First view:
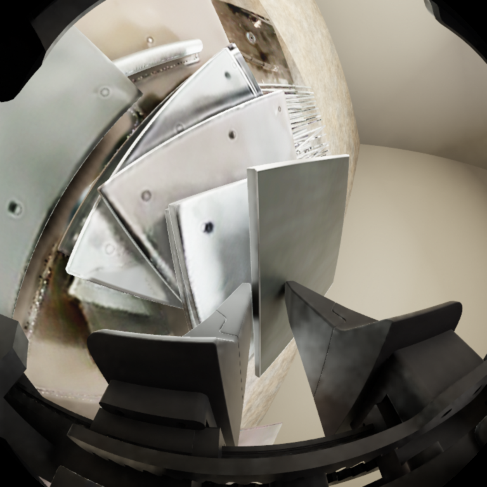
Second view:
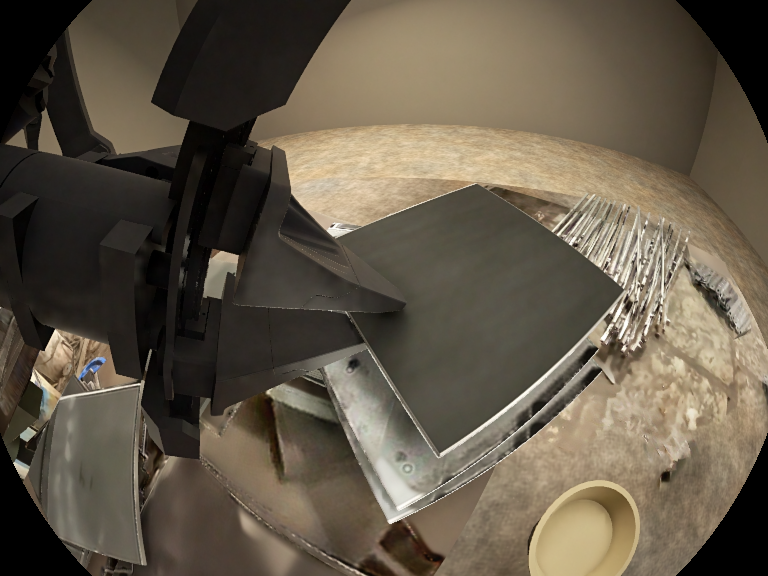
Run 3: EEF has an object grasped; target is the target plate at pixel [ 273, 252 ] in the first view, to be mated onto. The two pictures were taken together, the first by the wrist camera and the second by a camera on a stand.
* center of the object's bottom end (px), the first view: [311, 254]
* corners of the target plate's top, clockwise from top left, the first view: [172, 205], [311, 162], [306, 268], [216, 373]
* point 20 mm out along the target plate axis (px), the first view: [304, 261]
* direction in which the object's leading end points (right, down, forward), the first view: [-0.76, -0.26, 0.59]
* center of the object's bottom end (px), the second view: [469, 272]
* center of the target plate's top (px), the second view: [426, 302]
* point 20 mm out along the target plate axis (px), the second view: [428, 273]
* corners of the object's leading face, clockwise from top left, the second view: [312, 253], [476, 187], [623, 295], [438, 459]
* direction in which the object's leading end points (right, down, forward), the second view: [0.11, 0.66, 0.74]
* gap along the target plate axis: 16.8 mm
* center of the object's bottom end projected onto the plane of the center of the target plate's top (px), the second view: [465, 295]
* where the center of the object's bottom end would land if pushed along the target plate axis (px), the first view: [288, 249]
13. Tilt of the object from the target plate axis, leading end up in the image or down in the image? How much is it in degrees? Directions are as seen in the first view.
up, 3 degrees
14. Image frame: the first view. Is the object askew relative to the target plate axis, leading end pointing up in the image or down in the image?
up
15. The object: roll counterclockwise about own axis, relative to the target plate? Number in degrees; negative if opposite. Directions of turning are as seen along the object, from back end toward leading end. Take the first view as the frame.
0
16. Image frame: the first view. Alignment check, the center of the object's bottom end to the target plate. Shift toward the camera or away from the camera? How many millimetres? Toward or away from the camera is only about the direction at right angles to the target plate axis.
toward, 21.1 mm
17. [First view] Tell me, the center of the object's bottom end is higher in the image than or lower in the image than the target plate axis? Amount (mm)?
higher, 4.7 mm
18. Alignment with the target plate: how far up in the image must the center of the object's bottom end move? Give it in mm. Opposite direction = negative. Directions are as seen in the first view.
-4.7
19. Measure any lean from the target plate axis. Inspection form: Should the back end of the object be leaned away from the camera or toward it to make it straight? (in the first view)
The back end should be leaned 3° away from the camera.
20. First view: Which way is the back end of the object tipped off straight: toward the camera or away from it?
The back end is tipped toward the camera.
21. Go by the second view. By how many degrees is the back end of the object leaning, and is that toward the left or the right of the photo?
2°, toward the left.
